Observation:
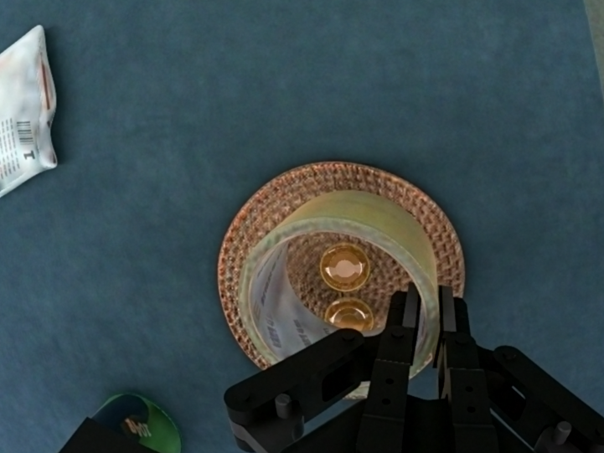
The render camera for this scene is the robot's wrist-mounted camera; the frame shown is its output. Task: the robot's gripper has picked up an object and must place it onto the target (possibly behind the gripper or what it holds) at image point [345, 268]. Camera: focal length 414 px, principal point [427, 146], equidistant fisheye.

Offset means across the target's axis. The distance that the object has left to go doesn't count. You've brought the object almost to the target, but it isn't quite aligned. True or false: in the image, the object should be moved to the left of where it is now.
True
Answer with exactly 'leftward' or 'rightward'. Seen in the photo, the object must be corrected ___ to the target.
leftward
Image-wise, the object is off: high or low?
High
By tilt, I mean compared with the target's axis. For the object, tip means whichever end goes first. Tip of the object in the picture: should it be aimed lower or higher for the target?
lower
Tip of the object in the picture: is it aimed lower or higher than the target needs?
higher
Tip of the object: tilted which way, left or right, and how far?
11° to the right
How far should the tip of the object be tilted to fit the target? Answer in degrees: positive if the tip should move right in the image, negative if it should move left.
-11°
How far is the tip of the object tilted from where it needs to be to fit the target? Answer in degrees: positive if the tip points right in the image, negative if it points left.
+11°
